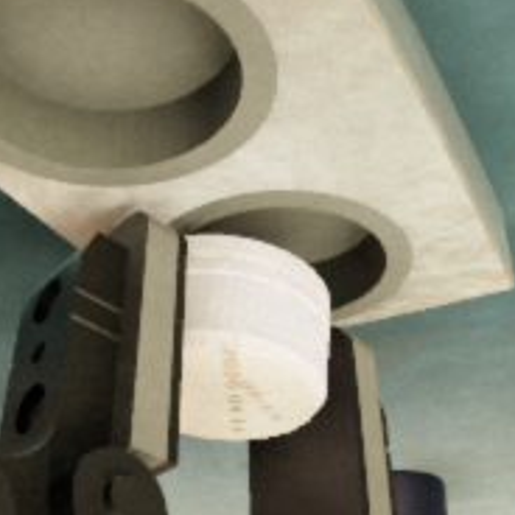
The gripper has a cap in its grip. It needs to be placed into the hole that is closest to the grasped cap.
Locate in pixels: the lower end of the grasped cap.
(222, 298)
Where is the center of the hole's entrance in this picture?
(279, 268)
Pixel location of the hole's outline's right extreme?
(386, 268)
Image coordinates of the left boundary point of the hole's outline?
(171, 270)
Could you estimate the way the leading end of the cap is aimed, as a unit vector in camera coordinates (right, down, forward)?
[0.13, -0.86, 0.49]
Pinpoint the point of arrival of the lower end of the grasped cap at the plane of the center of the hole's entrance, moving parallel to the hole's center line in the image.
(222, 268)
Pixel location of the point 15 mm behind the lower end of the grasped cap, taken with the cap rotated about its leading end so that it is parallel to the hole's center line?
(221, 388)
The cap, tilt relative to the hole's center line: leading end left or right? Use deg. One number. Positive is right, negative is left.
5
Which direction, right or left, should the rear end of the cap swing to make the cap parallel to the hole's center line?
Right
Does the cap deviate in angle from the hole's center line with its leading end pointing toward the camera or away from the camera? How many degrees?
Away, 4°
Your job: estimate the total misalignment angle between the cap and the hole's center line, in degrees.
6°
